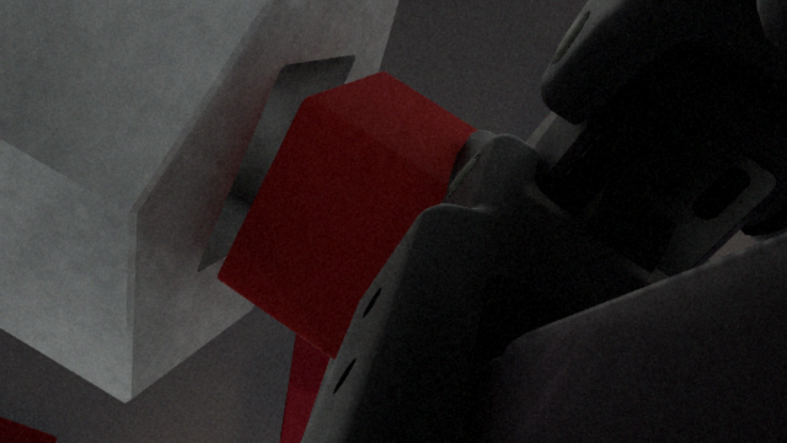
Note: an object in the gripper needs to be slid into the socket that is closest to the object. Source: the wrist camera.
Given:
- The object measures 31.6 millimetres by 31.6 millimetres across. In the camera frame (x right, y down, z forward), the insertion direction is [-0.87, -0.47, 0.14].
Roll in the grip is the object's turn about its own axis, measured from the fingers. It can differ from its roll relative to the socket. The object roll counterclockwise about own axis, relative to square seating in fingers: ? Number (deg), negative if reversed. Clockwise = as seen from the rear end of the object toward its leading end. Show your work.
Across its leading end, its midline runs from (263, 249) to (348, 81)
Square in the fingers, that would run from (256, 253) to (354, 80)
So it's rolled about 9° counterclockwise
Answer: +9

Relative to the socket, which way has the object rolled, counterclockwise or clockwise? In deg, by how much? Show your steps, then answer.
Across its leading end, its midline runs from (263, 249) to (348, 81)
Matched to the socket, that would run from (260, 251) to (351, 80)
So it's rolled about 5° counterclockwise
Answer: Counterclockwise, 5°

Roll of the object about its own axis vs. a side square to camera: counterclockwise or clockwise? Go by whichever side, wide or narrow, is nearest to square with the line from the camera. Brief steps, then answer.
Across its leading end, its midline runs from (263, 249) to (348, 81)
Square to the camera, that would run from (247, 254) to (360, 83)
So it's rolled about 24° counterclockwise
Answer: Counterclockwise

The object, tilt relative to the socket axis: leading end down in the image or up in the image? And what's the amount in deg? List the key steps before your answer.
Leading end at (304, 169)
10 mm back along its center line: (357, 204)
If it were straight, that would be at (360, 199)
The difference has a component of 5.4 px down in the image
At about 6.55 px/mm, that's 5.4 / 6.55 = 0.8 mm
Its rear end leans asin(0.8 / 10) = 5° that way, so its leading end points up in the image
Answer: Up, 5°

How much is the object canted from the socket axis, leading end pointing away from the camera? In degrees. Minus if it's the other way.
+1

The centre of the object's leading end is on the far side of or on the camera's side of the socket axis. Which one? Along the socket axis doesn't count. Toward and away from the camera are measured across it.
Camera's side

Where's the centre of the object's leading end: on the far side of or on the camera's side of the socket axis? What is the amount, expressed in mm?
Camera's side, 4.1 mm

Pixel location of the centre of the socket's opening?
(282, 156)

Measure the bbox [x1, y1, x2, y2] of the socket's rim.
[194, 54, 357, 274]

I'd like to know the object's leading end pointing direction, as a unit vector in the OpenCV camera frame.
[-0.83, -0.54, 0.15]

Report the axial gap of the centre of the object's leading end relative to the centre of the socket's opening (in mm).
5.2 mm

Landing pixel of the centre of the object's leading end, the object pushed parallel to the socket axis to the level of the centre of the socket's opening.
(275, 153)
